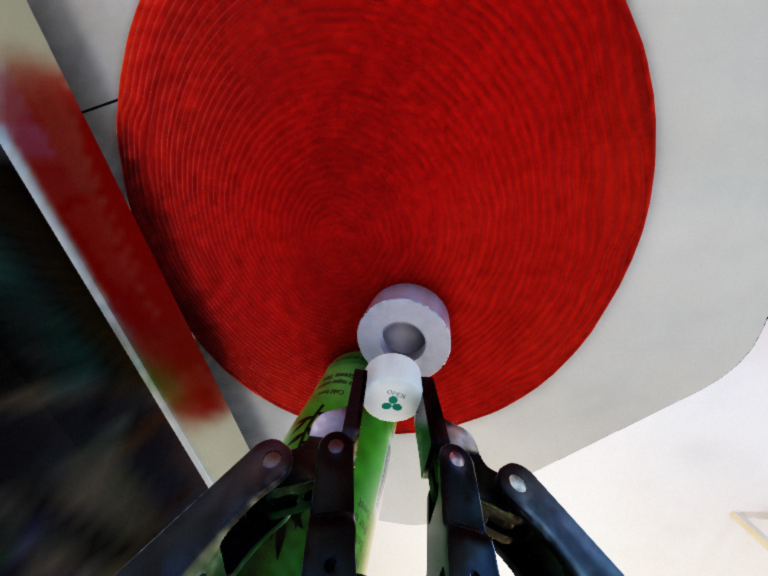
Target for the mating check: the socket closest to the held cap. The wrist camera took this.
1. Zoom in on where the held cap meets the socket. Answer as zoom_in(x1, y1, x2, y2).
zoom_in(330, 300, 460, 430)
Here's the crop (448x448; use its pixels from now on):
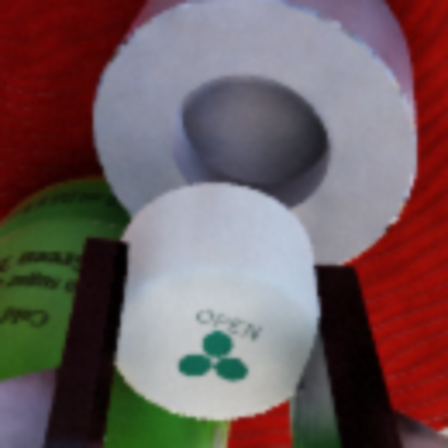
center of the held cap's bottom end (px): [215, 256]
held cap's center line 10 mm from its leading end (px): [215, 306]
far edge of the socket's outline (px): [231, 211]
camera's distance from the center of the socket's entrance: 16.9 cm
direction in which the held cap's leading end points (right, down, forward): [0.03, -0.40, 0.91]
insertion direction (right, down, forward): [0.21, -0.34, 0.92]
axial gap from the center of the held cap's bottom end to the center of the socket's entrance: 34.0 mm
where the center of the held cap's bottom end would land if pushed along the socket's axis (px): [246, 139]
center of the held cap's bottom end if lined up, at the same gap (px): [217, 265]
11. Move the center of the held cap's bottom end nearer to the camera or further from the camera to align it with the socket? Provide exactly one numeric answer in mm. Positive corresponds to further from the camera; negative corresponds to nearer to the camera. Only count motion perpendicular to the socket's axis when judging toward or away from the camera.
+1.6
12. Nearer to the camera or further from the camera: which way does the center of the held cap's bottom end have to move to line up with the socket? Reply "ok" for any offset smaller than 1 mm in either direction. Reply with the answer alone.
further
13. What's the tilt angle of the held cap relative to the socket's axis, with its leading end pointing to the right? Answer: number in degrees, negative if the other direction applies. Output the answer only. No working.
-11.0
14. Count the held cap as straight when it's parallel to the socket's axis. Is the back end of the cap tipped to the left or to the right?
right
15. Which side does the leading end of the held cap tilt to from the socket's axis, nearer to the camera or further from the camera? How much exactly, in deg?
1.2 degrees nearer
